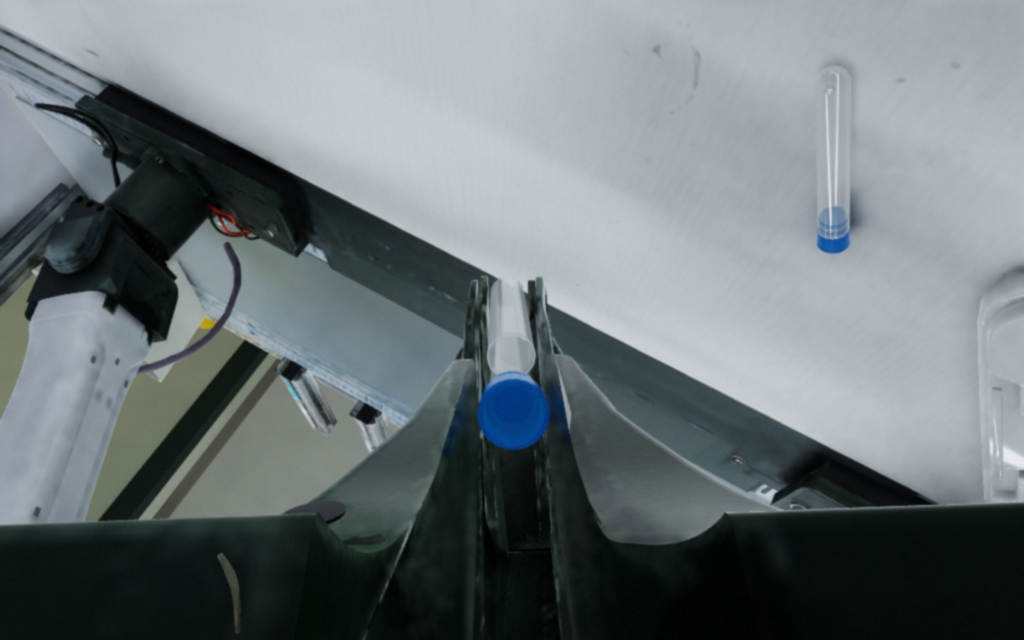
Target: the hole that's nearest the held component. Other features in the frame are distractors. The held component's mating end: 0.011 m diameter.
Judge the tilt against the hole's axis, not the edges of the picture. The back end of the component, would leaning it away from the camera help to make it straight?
Yes
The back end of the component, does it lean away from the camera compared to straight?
No
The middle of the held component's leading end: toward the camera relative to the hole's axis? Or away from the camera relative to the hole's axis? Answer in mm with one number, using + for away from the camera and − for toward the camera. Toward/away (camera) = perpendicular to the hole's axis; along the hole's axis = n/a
-3
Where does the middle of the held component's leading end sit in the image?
[512, 396]
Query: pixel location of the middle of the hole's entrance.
[511, 356]
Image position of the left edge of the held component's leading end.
[485, 398]
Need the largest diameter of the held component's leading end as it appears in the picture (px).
54 px
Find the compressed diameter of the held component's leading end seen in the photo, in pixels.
53 px
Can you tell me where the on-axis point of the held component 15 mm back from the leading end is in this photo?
[513, 412]
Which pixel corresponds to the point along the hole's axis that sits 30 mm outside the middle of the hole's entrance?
[514, 399]
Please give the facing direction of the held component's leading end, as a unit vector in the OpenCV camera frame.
[-0.01, -0.09, 1.00]
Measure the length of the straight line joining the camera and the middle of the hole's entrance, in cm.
18.0 cm
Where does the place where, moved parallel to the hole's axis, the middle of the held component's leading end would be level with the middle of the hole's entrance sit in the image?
[509, 345]
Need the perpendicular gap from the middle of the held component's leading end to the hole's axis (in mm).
3 mm
